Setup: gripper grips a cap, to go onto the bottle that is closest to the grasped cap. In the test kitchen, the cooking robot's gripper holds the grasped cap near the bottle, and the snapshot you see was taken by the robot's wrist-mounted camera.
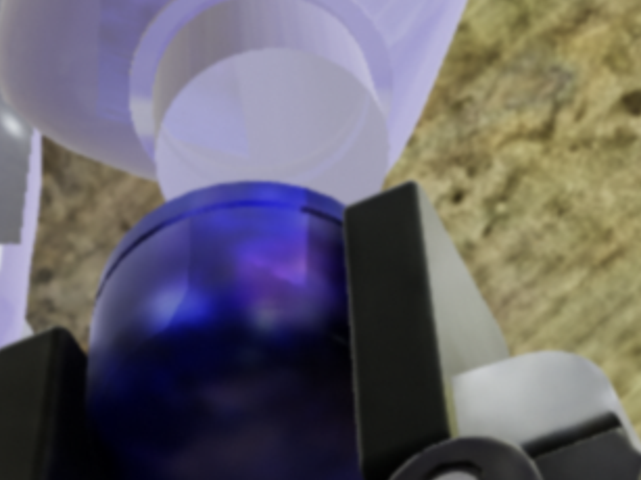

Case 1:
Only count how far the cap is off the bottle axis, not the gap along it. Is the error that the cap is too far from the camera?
Yes

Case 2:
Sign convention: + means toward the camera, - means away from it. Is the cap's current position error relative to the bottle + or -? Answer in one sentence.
The error is -.

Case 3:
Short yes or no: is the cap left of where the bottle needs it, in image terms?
Yes

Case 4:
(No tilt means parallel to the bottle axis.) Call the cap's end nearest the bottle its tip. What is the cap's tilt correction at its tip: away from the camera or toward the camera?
The tip needs 4° away from the camera.

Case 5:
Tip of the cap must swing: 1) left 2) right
1

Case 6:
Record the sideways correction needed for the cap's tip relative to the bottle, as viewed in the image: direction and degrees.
Left, 4°
